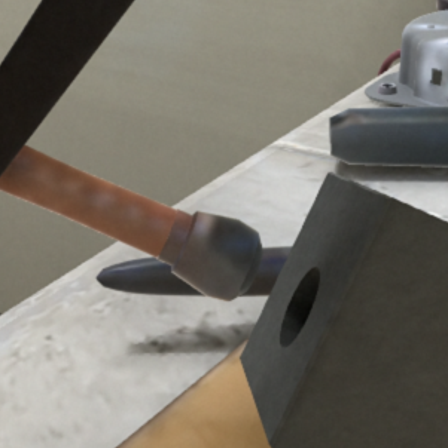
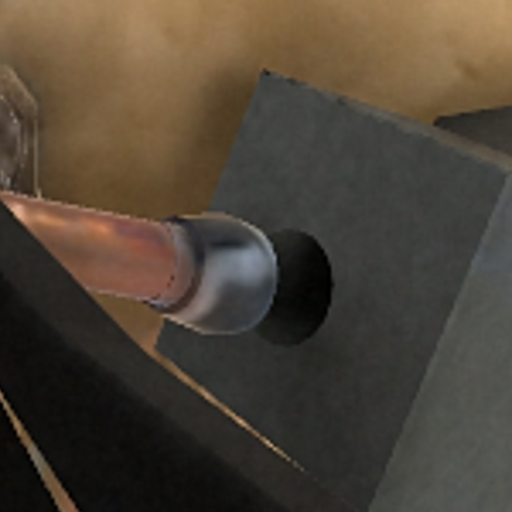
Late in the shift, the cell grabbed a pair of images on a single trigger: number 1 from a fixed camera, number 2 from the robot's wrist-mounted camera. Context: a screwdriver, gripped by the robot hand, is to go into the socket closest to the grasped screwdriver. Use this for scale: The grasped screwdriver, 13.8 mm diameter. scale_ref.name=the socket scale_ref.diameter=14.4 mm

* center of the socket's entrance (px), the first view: (299, 307)
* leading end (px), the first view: (252, 270)
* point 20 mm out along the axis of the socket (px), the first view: (188, 256)
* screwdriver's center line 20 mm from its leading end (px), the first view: (142, 223)
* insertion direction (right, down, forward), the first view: [0.91, 0.41, -0.05]
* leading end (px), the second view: (248, 279)
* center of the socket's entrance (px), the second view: (286, 287)
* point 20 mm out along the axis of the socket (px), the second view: (168, 264)
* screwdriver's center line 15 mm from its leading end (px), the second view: (152, 261)
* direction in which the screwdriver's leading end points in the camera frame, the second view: [0.82, 0.23, 0.53]
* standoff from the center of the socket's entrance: 9.3 mm
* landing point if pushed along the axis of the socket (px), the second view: (300, 290)
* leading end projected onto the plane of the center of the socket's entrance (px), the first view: (304, 293)
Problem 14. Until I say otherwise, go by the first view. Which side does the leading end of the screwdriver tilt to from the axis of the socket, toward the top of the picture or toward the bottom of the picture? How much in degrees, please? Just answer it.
1.1 degrees up
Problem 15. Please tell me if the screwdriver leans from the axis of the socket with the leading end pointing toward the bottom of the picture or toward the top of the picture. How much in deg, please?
1.1 degrees up
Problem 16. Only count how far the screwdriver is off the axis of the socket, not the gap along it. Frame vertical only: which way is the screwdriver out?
Toward the top
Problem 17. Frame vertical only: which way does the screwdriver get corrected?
Toward the bottom
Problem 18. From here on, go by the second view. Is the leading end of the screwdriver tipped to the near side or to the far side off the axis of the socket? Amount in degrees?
1.1 degrees to the near side
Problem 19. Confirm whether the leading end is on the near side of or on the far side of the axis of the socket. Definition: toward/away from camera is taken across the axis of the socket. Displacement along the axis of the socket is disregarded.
near side
